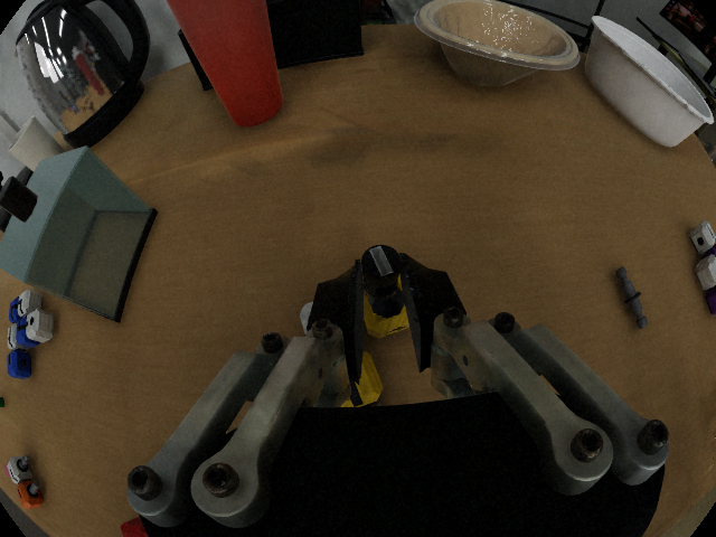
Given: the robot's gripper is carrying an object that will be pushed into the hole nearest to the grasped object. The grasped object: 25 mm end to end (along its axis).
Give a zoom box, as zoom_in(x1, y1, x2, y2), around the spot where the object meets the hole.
zoom_in(330, 250, 450, 370)
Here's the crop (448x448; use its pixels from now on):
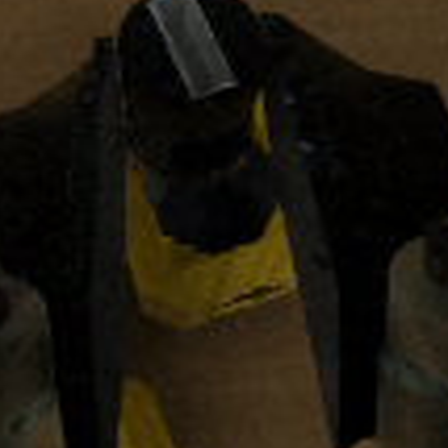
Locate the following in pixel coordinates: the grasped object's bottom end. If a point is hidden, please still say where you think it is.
(189, 138)
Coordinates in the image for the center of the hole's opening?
(213, 188)
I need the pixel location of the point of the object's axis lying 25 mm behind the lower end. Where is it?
(191, 42)
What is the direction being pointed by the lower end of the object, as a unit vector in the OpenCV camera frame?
[0.06, 0.50, 0.86]
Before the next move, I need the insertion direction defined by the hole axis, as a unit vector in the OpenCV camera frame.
[0.05, 0.36, 0.93]
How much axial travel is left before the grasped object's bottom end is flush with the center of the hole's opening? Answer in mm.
5.7 mm
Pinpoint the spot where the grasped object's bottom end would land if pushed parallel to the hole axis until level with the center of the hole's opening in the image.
(188, 150)
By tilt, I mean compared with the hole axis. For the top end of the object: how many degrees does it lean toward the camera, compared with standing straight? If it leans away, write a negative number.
-9°
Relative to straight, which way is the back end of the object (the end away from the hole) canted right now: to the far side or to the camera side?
Far side
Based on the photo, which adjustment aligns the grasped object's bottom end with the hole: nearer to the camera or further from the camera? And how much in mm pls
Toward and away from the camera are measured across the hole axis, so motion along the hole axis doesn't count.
nearer, 5.0 mm
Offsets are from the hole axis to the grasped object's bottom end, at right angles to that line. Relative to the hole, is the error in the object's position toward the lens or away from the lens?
Away from the lens
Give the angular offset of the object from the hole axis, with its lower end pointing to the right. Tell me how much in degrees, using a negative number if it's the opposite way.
1
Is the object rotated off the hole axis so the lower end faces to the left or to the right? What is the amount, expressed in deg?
right, 1°
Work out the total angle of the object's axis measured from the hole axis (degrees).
9°
